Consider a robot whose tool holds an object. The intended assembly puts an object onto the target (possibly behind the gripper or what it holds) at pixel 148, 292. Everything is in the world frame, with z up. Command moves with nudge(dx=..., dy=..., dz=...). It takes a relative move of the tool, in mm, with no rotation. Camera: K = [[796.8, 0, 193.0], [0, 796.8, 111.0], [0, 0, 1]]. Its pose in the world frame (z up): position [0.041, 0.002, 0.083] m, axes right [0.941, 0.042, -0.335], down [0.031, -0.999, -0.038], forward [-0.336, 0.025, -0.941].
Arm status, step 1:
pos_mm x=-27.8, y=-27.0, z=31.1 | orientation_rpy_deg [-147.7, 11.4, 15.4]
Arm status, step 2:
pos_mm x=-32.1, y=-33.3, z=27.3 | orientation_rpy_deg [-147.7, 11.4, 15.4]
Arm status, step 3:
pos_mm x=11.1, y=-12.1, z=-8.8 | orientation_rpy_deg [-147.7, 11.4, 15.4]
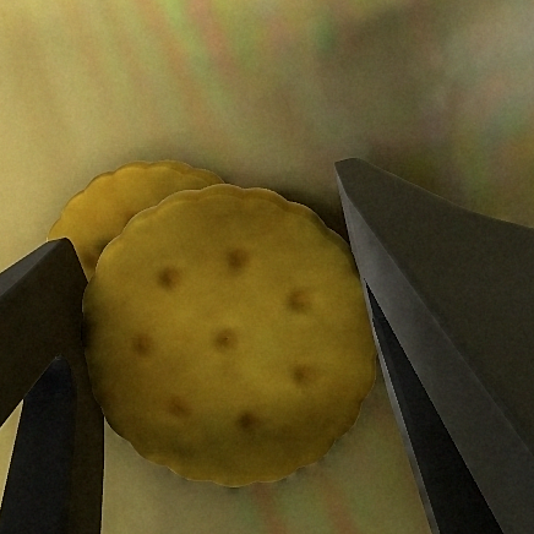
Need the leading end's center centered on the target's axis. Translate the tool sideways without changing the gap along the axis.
nudge(dx=-12.5, dy=1.9, dz=0.0)
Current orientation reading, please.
[-147.7, 11.4, 15.4]
